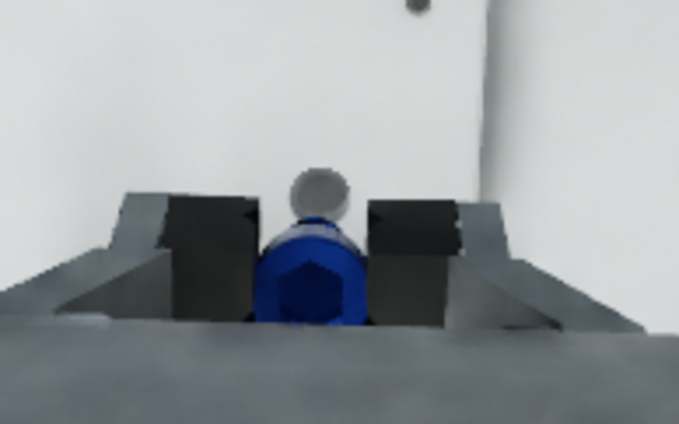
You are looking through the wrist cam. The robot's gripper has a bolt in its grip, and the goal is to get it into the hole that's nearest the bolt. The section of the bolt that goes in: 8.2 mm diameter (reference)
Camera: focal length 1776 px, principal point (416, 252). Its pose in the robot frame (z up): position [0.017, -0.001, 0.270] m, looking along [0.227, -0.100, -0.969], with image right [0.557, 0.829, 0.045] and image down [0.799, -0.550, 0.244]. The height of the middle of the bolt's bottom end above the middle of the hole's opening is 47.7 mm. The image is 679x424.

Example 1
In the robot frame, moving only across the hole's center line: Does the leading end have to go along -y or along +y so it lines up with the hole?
-y
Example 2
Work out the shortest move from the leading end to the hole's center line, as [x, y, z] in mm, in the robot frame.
[3.5, -2.0, 0.0]
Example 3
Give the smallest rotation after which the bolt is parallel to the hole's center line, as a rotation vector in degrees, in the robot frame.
[2, 3, 0]
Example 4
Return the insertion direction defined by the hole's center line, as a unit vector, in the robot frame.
[0.00, 0.00, -1.00]
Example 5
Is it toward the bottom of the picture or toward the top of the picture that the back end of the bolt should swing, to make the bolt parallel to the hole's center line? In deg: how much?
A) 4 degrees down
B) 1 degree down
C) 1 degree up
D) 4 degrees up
A
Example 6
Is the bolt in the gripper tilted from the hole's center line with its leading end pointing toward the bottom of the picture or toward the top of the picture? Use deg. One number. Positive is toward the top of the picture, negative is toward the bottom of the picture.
-4
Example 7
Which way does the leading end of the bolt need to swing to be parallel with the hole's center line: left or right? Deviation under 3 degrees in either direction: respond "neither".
neither
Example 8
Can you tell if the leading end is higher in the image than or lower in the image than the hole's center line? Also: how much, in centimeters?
0.40 cm higher
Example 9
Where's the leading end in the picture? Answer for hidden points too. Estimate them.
(314, 249)
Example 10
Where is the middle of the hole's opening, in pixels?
(320, 197)
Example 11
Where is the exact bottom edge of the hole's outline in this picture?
(320, 227)
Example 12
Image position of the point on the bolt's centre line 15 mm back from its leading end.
(312, 273)
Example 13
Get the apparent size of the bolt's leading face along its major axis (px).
69
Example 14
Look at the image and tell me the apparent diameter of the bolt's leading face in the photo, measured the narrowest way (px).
67
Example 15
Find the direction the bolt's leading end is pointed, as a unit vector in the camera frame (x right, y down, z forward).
[-0.04, -0.17, 0.98]
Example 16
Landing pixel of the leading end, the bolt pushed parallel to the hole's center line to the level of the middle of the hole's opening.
(318, 170)
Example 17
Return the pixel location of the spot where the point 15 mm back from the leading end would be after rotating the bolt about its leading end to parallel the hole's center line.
(313, 282)
